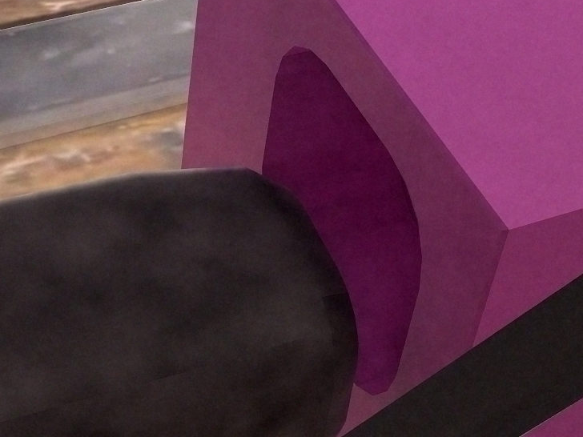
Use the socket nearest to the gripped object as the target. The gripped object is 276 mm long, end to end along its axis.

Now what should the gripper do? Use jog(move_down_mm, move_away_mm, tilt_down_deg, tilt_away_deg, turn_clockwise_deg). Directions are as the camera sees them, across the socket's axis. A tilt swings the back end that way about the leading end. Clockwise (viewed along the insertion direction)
jog(-15.3, 5.6, 2, -3, 0)
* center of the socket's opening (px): (333, 221)
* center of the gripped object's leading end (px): (307, 309)
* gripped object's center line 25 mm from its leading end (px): (184, 342)
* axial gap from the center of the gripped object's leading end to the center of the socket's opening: 13 mm
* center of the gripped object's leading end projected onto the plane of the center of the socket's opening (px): (365, 292)
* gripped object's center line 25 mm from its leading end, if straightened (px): (187, 345)
